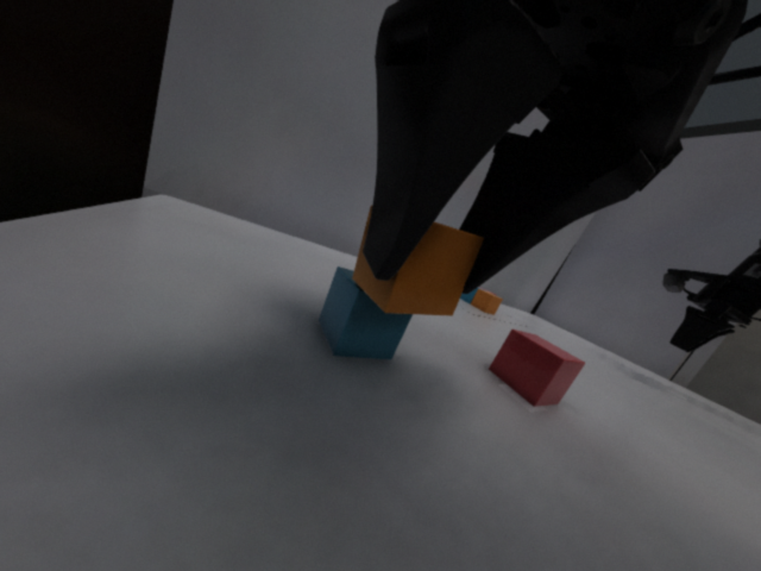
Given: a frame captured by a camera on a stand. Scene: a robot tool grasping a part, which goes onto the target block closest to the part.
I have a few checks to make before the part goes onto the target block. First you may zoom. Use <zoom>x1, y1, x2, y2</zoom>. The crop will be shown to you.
<zoom>280, 210, 520, 450</zoom>
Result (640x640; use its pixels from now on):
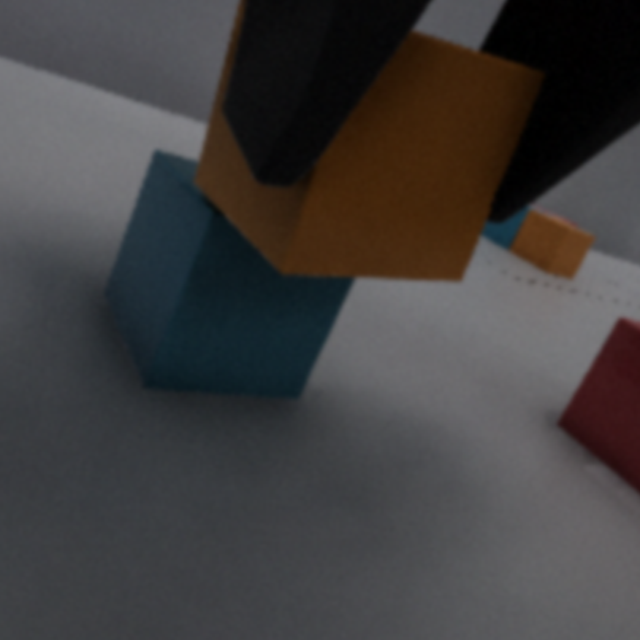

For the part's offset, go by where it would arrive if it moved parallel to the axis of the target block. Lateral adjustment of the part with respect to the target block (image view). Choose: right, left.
Left

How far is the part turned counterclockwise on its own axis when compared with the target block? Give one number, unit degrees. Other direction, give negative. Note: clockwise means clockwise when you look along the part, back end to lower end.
1

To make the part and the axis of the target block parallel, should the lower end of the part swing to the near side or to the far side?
Near side

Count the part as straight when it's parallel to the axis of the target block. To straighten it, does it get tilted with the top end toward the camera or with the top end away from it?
Top away

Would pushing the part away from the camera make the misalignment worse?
No
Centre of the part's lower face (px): [320, 230]
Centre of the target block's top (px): [257, 197]
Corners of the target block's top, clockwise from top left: [153, 147], [288, 187], [371, 251], [212, 211]
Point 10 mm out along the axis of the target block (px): [274, 157]
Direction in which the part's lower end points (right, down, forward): [-0.27, 0.92, 0.28]
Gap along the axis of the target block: 3.6 mm
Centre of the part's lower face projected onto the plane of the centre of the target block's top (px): [313, 246]
